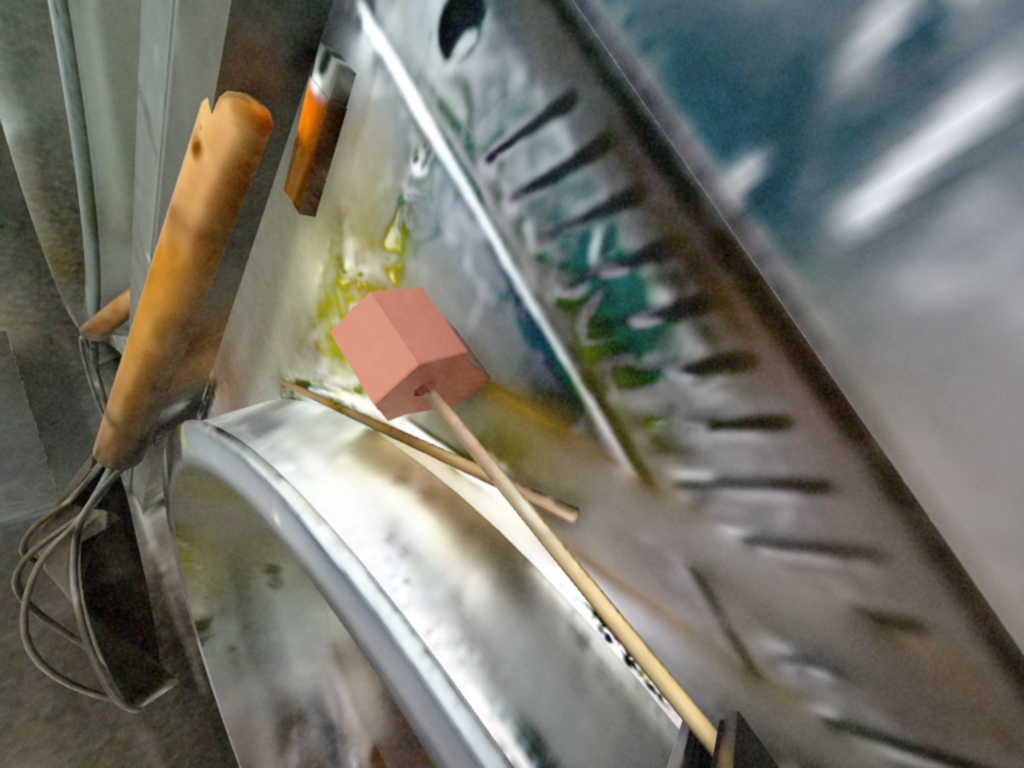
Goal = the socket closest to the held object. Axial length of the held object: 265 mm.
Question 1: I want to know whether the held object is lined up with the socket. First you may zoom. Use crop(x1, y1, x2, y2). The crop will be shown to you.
crop(400, 360, 500, 460)
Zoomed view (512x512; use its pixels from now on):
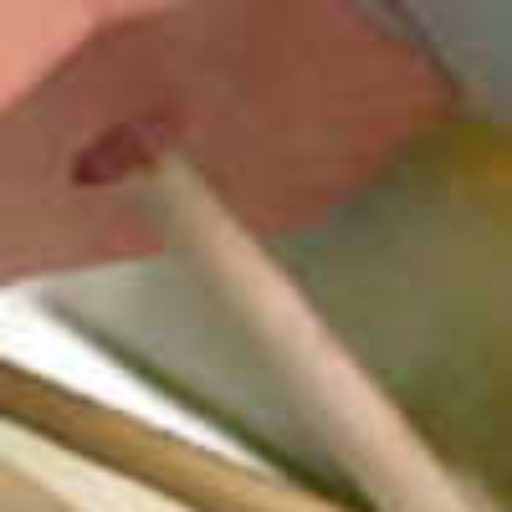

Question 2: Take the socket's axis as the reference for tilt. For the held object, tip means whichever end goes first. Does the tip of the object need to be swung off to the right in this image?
Yes.

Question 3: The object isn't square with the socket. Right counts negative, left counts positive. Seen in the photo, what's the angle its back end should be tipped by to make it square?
6°

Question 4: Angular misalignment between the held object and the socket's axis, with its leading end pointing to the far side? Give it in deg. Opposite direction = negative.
-3

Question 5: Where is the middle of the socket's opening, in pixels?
(135, 142)

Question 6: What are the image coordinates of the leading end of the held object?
(149, 164)

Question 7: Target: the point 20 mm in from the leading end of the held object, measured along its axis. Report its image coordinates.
(334, 391)

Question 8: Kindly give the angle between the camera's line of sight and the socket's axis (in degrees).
69 deg

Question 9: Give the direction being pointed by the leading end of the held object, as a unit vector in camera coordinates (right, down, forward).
[-0.65, -0.74, 0.17]

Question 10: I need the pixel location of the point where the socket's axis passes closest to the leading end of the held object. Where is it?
(148, 162)

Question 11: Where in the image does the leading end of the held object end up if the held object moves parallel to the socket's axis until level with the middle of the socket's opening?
(136, 144)
